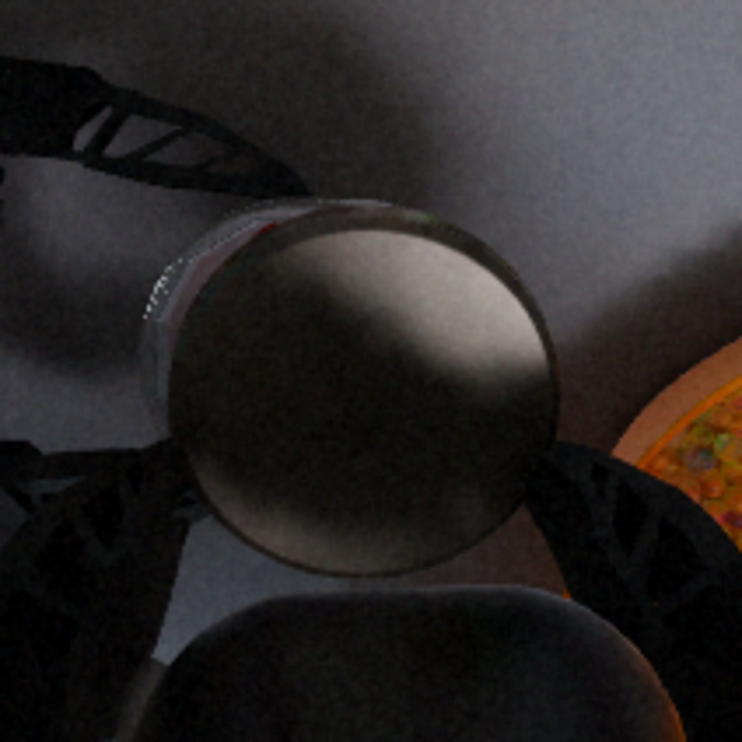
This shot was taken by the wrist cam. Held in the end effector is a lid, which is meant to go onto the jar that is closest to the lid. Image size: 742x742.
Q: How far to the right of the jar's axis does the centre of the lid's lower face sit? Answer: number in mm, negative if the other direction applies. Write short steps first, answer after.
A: Leading end at (365, 393), jar at (290, 368)
Gap along the axis ≈ 19.3 mm
Pushed straight on, it lands at (380, 375)
Its miss has a component of 90.2 px to the right
Scale that way ≈ 3.94 px/mm
Offset = 90.2 / 3.94 = 22.9 mm
Final answer: 22.9
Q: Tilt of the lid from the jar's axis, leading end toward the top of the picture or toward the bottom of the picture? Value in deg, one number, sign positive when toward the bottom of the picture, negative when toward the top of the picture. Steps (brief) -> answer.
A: Leading end at (365, 393)
10 mm back along its center line: (366, 412)
If it were straight, that would be at (356, 405)
The difference has a component of 7.6 px toward the bottom of the picture
At about 4.62 px/mm, that's 7.6 / 4.62 = 1.6 mm
Its tail end leans asin(1.6 / 10) = 9° that way, so its leading end points toward the top of the picture
Final answer: -9
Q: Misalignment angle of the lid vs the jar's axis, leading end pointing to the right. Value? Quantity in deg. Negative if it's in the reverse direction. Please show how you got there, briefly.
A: Leading end at (365, 393)
10 mm back along its center line: (366, 412)
If it were straight, that would be at (356, 405)
The difference has a component of 9.9 px to the right
At about 4.65 px/mm, that's 9.9 / 4.65 = 2.1 mm
Its tail end leans asin(2.1 / 10) = 12° that way, so its leading end points to the left
Final answer: -12
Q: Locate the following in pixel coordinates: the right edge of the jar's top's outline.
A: (455, 374)
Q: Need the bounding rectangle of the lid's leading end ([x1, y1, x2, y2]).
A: [170, 204, 555, 560]
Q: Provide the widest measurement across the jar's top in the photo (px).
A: 329
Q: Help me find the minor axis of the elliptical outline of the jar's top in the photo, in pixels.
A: 311
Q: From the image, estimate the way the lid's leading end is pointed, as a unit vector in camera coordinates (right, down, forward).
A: [-0.05, -0.29, 0.96]
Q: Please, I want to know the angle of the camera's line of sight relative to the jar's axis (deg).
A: 20
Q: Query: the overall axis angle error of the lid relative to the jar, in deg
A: 16
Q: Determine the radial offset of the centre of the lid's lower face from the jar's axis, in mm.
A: 22.9
